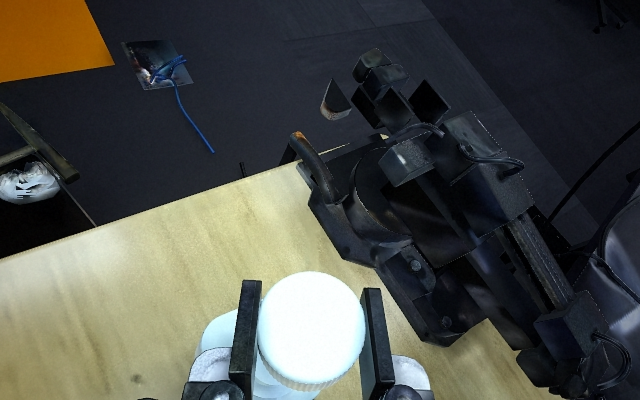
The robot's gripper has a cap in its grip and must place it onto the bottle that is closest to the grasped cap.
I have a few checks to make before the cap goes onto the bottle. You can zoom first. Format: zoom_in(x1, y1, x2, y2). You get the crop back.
zoom_in(180, 210, 370, 400)
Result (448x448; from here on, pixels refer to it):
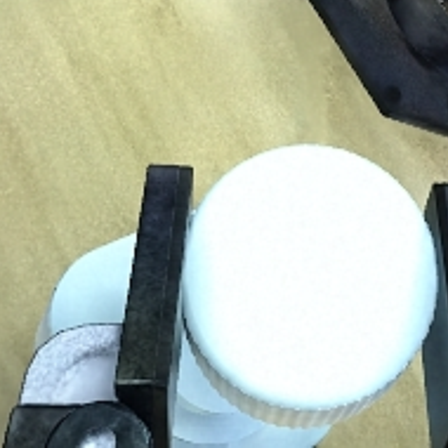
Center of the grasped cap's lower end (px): [302, 297]
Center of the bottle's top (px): [228, 335]
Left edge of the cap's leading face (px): [182, 298]
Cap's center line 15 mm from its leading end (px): [307, 274]
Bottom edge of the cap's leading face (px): [301, 429]
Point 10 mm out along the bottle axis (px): [240, 329]
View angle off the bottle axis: 14 degrees
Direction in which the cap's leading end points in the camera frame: [-0.08, 0.53, 0.84]
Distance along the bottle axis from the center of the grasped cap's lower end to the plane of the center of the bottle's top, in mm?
Hard to tell from nearly end-on: roughly 25 to 45 mm. A side view would help.
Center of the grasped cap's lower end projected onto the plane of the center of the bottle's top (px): [253, 321]
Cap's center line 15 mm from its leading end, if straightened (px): [330, 283]
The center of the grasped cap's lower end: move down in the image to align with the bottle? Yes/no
Yes
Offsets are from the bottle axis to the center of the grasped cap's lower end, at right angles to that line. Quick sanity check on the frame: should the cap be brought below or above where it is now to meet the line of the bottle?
Below
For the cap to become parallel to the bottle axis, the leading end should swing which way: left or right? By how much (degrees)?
14 degrees left
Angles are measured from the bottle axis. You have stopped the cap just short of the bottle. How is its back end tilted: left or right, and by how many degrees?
Left, 14°
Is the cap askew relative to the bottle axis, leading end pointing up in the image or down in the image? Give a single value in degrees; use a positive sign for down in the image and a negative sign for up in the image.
5
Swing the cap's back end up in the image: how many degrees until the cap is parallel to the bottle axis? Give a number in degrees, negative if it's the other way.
-5
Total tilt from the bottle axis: 15 degrees
